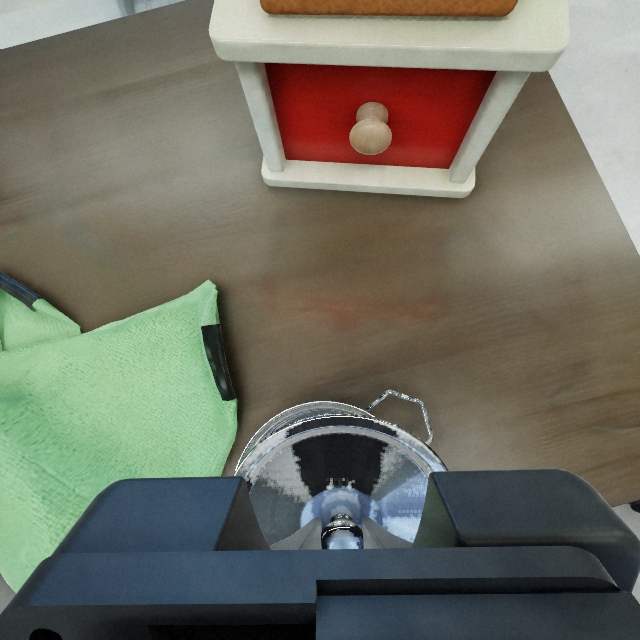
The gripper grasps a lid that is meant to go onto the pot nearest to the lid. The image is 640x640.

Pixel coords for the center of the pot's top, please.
(324, 499)
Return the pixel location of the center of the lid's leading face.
(341, 519)
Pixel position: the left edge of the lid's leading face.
(225, 518)
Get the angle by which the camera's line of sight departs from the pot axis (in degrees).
15.0°
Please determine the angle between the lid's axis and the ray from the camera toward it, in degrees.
41.6°
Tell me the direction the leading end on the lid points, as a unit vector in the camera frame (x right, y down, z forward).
[0.03, -0.21, 0.98]
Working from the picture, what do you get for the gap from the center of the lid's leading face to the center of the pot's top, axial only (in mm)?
34.4 mm
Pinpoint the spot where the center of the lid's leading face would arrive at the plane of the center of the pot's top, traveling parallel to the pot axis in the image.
(340, 496)
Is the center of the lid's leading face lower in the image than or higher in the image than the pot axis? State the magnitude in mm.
higher, 1.5 mm
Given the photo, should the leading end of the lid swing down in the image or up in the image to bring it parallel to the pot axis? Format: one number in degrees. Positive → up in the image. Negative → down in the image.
-24.3
